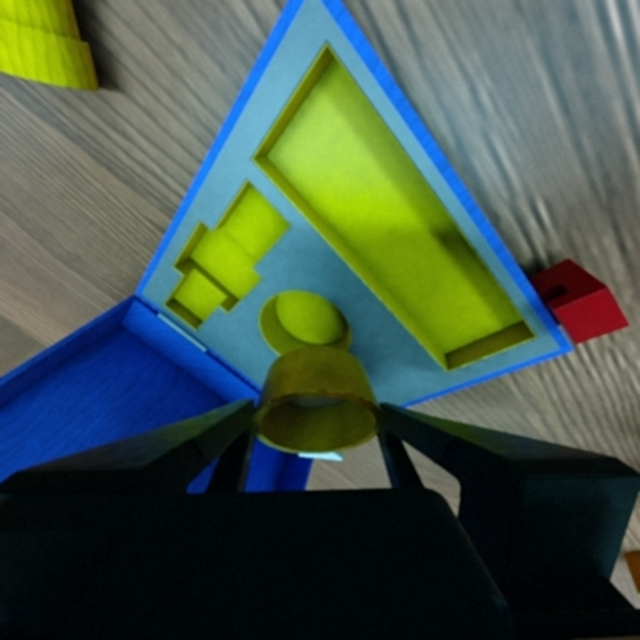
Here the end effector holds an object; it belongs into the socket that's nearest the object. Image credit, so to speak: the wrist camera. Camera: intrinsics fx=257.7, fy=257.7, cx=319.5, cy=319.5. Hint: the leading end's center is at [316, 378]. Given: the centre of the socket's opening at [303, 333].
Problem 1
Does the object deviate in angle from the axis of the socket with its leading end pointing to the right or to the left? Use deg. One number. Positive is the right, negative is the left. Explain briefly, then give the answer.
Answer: Leading end at [316, 378]
20 mm back along its center line: [317, 415]
If it were straight, that would be at [305, 411]
The difference has a component of 12.4 px to the right
At about 2.2 px/mm, that's 12.4 / 2.2 = 5.6 mm
Its rear end leans asin(5.6 / 20) = 16° that way, so its leading end points to the left
So: -16
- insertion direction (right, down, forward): [0.23, -0.57, 0.79]
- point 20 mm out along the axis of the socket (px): [293, 355]
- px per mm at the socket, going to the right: 1.6
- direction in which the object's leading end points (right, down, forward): [-0.03, -0.67, 0.75]
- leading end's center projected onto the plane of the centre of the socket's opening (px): [328, 340]
